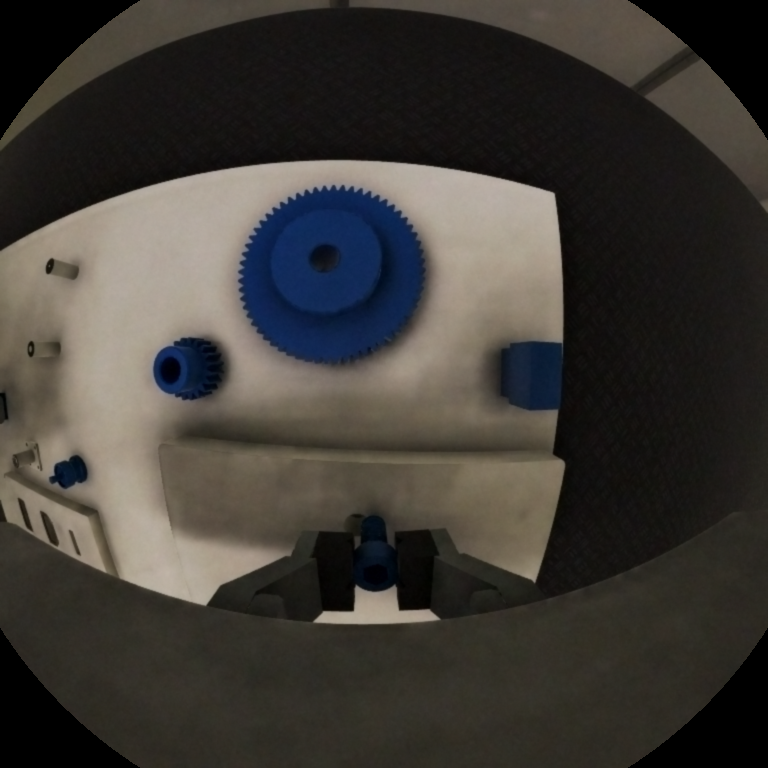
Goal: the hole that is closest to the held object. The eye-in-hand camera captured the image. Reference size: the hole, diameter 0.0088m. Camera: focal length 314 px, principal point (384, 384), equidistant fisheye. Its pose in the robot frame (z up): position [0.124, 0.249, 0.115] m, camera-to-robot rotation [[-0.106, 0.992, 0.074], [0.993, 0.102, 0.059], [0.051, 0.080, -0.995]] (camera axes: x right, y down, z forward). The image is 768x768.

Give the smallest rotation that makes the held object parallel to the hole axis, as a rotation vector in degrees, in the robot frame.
[0, 1, 0]
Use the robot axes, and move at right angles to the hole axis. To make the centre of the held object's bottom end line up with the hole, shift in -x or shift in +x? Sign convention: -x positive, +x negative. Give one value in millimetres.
-1
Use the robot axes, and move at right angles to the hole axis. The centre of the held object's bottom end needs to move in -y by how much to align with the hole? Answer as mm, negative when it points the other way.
5
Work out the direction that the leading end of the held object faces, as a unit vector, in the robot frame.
[0.02, 0.00, -1.00]
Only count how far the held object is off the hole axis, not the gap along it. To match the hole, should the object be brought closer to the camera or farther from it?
Farther
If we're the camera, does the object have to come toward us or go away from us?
away from us
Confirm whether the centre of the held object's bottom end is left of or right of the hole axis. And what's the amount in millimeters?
Right, 5 mm
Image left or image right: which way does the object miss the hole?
Image right
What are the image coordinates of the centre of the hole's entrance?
(357, 525)
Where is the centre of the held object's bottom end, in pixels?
(373, 525)
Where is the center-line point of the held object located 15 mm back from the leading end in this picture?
(374, 549)
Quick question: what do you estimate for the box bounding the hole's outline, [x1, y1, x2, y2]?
[344, 514, 370, 536]
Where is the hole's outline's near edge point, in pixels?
(357, 514)
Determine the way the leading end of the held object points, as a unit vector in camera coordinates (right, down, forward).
[-0.05, -0.06, 1.00]
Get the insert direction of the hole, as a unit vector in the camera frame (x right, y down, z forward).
[-0.05, -0.08, 1.00]
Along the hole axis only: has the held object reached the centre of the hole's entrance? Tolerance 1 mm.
Yes
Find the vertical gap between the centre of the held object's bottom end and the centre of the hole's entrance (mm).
1 mm
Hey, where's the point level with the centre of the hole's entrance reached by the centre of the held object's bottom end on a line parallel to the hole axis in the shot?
(373, 524)
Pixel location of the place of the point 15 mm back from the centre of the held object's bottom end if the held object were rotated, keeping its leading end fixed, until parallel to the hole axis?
(374, 549)
